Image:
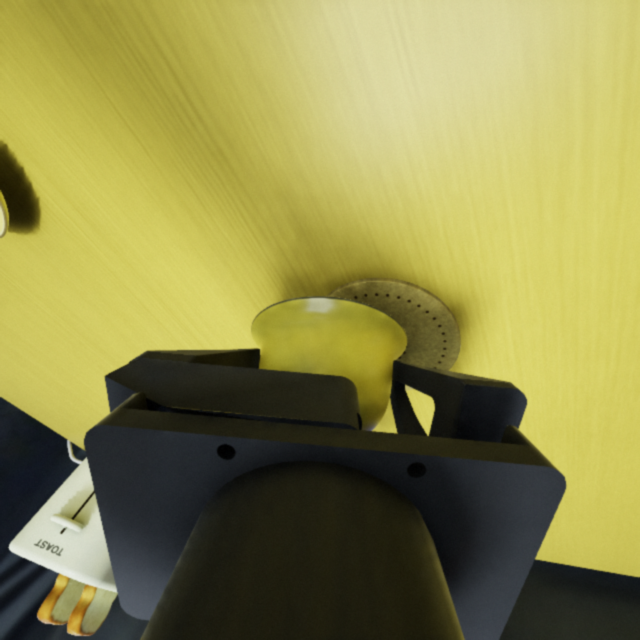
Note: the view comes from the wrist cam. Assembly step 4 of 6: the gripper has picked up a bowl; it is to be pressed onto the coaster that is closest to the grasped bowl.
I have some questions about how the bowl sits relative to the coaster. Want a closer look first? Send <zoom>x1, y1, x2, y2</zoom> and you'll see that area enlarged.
<zoom>130, 150, 520, 540</zoom>
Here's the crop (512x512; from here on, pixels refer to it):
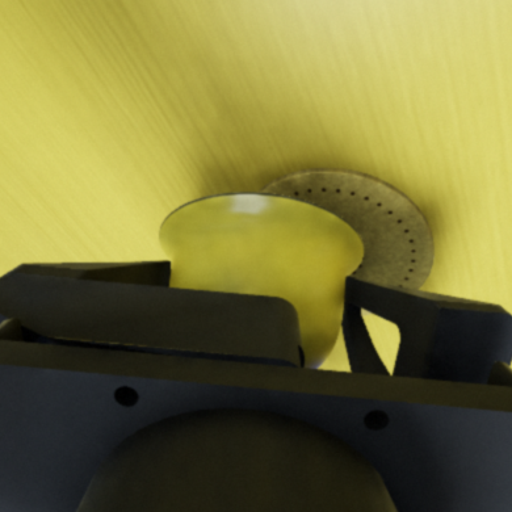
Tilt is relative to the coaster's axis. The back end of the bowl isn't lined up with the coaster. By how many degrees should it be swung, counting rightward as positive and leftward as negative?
-12°
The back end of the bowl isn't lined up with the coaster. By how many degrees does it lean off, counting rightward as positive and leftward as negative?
+12°
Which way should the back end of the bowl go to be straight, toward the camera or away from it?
Toward the camera, by 18°.
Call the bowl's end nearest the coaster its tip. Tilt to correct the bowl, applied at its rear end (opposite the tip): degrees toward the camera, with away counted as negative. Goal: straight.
18°
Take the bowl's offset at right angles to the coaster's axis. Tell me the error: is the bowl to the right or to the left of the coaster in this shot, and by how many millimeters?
To the left, 31.6 millimeters
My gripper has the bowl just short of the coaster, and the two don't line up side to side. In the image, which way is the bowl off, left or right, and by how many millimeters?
Left, 31.6 mm
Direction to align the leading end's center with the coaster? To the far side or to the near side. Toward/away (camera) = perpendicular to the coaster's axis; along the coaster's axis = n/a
far side
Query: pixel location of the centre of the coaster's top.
[327, 256]
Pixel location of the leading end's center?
[259, 251]
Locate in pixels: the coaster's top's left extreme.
[235, 232]
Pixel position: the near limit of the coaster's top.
[355, 175]
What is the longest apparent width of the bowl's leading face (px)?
204
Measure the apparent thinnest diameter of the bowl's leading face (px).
98
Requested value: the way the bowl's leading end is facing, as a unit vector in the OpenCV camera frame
[0.08, -0.84, 0.53]
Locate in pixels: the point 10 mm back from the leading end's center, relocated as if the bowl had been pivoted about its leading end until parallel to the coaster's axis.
[253, 266]
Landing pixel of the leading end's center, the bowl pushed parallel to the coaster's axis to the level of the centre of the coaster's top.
[268, 227]
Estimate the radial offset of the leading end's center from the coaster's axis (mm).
32.9
